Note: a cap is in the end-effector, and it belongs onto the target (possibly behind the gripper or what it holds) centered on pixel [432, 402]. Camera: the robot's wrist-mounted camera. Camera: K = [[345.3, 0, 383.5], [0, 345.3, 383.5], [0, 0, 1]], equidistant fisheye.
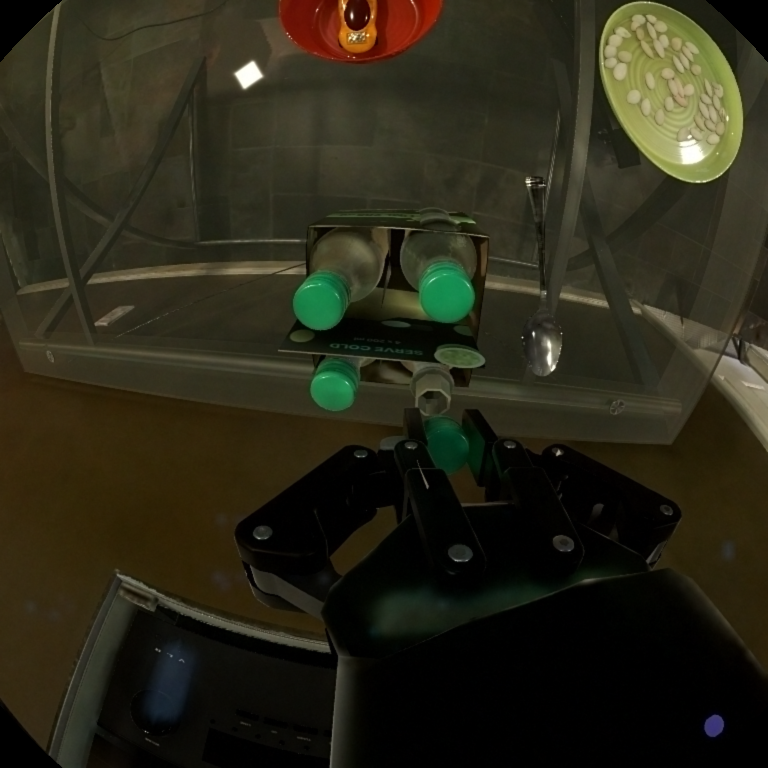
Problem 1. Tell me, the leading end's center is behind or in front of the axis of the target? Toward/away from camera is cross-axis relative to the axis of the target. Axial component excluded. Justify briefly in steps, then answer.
Leading end at [438, 438], target at [432, 402]
Gap along the axis ≈ 23.2 mm
Pushed straight on, it lands at [437, 409]
Its miss has a component of 6.7 px away from the viewer
Scale that way ≈ 1.41 px/mm
Offset = 6.7 / 1.41 = 4.8 mm
Answer: Behind
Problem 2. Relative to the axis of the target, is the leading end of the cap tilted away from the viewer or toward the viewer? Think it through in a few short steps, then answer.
If it were straight, the cap would be seen about 45° from end-on
It's seen about 25° from end-on
Its back end leans 45 - 25 = 20° toward the viewer, so its leading end points away from the viewer
Answer: Away
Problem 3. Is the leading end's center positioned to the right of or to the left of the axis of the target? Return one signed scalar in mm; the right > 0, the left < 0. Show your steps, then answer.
Leading end at [438, 438], target at [432, 402]
Gap along the axis ≈ 23.2 mm
Pushed straight on, it lands at [437, 409]
Its miss has a component of 4.0 px to the right
Scale that way ≈ 1.82 px/mm
Offset = 4.0 / 1.82 = 2.2 mm
Answer: 2.2
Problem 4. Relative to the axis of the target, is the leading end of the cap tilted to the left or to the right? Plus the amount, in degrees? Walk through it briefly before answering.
Leading end at [438, 438]
10 mm back along its center line: [441, 446]
If it were straight, that would be at [439, 453]
The difference has a component of 3.0 px to the right
At about 2.09 px/mm, that's 3.0 / 2.09 = 1.4 mm
Its back end leans asin(1.4 / 10) = 8° that way, so its leading end points to the left
Answer: Left, 8°
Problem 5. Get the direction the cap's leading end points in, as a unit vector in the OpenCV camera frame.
[-0.02, -0.24, 0.97]
